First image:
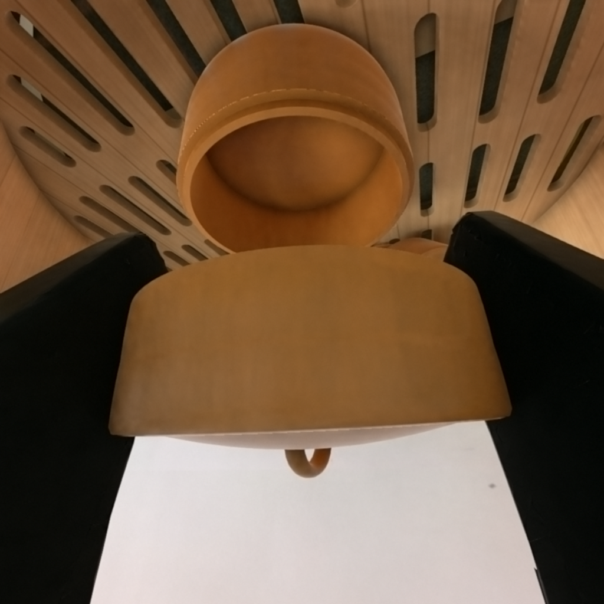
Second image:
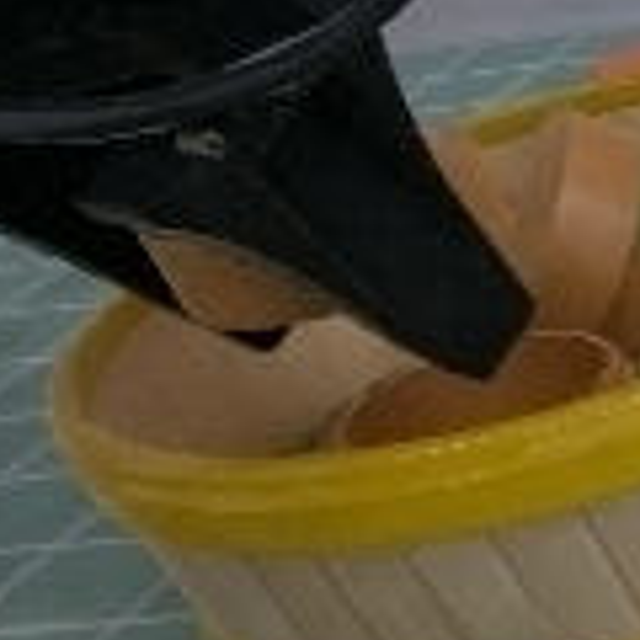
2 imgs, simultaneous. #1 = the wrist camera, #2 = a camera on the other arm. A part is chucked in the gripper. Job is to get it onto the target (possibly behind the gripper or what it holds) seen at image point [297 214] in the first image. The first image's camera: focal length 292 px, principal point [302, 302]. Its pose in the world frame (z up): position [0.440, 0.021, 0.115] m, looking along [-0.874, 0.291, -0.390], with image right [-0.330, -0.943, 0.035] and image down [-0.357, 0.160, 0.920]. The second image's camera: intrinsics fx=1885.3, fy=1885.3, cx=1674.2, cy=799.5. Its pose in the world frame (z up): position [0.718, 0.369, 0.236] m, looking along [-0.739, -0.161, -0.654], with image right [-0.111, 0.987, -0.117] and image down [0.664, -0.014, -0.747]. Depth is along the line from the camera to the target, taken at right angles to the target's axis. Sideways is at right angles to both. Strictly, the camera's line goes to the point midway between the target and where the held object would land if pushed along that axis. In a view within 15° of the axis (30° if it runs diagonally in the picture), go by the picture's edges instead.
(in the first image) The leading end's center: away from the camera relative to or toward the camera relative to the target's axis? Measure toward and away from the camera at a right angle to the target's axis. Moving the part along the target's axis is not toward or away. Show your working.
The first image: leading end at [305, 327], target at [297, 214]
The second image: leading end at [355, 262], target at [477, 394]
Let g be the gap along the axis, d the offset away from the first image's camera, and s the offset to the right in the first image
s ≈ 0.8 mm
In the first image it looks 22.0 mm out along the axis: 0.77 g + 0.64 d = 22.0
In the second image it looks -7.0 mm across the axis (right is positive): 0.89 d - 0.46 s = -7.0
Solving: g = 34.8 mm, d = -7.5 mm
=> Toward

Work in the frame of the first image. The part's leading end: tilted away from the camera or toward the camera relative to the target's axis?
Toward
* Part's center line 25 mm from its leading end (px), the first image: [311, 468]
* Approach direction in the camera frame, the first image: [-0.04, -0.92, 0.39]
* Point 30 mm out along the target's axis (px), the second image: [402, 268]
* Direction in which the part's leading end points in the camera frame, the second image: [0.11, 0.77, 0.63]
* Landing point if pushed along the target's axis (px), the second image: [447, 411]
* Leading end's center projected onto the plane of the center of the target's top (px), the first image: [299, 193]
